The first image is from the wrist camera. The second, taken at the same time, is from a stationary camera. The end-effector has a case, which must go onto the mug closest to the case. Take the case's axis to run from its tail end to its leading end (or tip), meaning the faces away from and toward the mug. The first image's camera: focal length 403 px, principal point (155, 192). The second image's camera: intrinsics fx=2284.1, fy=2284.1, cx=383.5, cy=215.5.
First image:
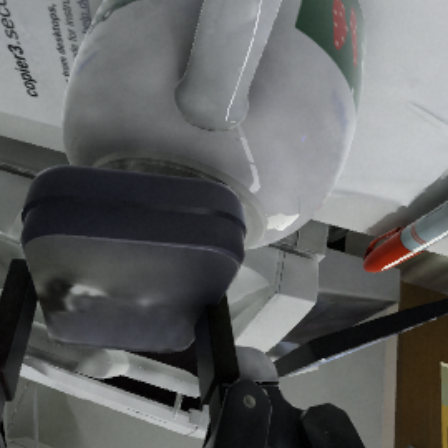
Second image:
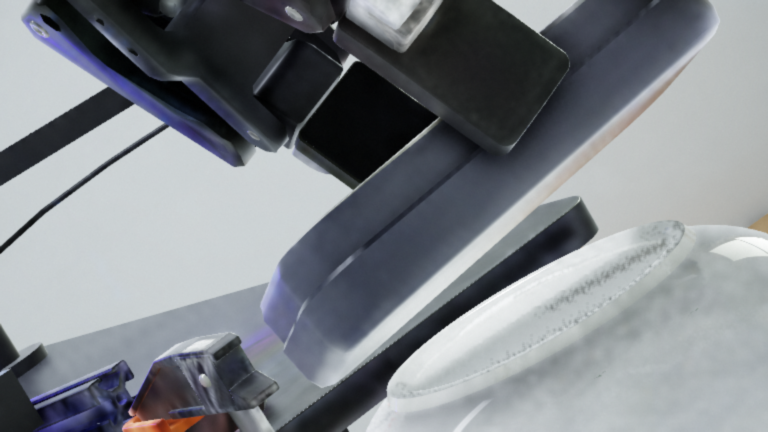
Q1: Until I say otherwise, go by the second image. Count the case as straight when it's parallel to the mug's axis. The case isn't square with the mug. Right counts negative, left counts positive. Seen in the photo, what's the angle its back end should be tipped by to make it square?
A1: -13°

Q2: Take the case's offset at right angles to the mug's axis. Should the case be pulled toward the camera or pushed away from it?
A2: pushed

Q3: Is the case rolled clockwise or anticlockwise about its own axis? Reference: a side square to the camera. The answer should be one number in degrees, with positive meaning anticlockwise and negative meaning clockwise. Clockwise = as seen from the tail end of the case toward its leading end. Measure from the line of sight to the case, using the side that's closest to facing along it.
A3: +19

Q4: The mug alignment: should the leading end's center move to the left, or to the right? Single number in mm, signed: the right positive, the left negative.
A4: -7.0

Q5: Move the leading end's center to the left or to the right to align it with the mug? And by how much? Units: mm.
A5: Left, 7.0 mm

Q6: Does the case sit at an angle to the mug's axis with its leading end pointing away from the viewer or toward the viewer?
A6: Toward

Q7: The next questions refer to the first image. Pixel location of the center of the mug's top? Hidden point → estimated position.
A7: (172, 213)

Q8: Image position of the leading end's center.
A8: (130, 254)

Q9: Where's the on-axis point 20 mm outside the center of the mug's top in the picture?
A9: (156, 262)

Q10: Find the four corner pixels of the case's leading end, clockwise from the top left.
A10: (27, 157), (255, 178), (186, 308), (55, 299)

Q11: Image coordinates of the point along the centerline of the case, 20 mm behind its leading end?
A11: (127, 309)

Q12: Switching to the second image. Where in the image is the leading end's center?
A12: (521, 211)

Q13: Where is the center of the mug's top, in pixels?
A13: (534, 307)

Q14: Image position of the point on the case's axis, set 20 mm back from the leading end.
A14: (450, 134)

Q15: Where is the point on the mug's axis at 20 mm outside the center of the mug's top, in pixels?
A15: (484, 219)

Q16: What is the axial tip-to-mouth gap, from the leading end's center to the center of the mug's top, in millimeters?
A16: 19.0 mm

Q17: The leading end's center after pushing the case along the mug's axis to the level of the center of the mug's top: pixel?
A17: (569, 296)

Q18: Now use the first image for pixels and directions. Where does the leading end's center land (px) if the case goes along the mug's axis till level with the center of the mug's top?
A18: (146, 209)

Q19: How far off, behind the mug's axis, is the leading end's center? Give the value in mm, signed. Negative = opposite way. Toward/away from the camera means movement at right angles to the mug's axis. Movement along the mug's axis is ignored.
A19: +4.3
